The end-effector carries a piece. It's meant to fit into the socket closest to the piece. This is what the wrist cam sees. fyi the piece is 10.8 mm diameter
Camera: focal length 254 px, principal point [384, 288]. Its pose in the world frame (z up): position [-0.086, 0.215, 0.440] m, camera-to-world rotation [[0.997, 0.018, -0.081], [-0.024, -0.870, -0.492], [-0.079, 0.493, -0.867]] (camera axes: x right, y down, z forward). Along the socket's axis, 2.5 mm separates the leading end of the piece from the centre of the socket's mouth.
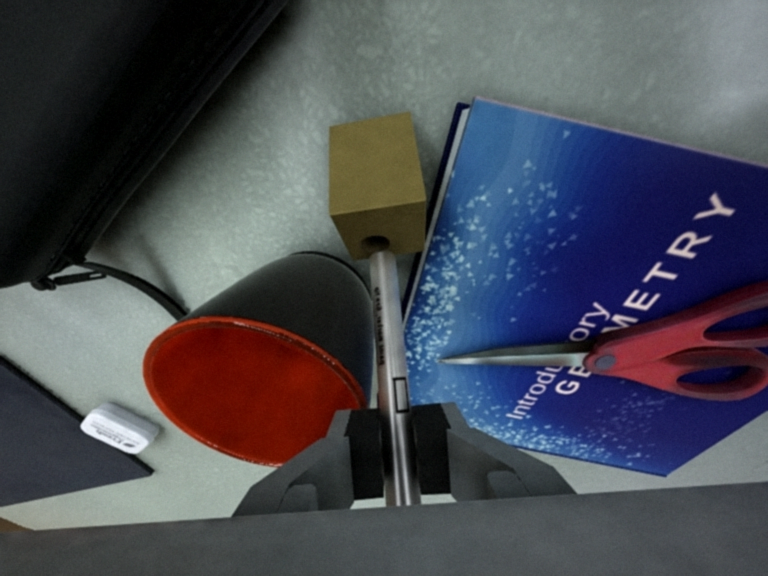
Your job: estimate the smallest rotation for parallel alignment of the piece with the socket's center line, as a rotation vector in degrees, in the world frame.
[0, 0, 0]

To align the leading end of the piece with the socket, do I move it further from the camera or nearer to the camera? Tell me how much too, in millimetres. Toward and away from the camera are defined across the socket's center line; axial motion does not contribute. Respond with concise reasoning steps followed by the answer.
Leading end at [382, 256], socket at [375, 244]
Gap along the axis ≈ 2.5 mm
Pushed straight in, it lands at [381, 250]
Its miss has a component of 7.0 px further from the camera
Scale that way ≈ 1.29 px/mm
Offset = 7.0 / 1.29 = 5.4 mm
So: 5.4 mm nearer

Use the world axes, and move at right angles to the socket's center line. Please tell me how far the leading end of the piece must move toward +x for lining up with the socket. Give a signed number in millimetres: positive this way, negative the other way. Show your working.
Move to the right ≈ -2.6 mm, along [0.99, 0.04, -0.13]
Move further from the camera ≈ -5.4 mm, along [-0.04, -0.79, -0.61]
x: -2.6 × 0.99 + -5.4 × -0.04 = -2.4 mm
So: -2.4

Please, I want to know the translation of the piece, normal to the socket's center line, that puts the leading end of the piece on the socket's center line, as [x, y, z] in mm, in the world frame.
[-2.3, 4.2, 3.6]

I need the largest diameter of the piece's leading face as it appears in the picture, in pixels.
26

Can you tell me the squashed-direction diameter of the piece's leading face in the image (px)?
13

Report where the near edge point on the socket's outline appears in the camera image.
[374, 235]

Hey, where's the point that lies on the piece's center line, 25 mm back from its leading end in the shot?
[387, 313]

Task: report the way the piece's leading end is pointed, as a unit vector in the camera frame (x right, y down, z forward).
[-0.08, -0.92, 0.39]

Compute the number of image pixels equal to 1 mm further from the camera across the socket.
1.4

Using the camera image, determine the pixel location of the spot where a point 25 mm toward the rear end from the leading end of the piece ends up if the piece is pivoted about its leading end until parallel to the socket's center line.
[387, 312]

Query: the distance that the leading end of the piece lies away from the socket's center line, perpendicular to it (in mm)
6.0
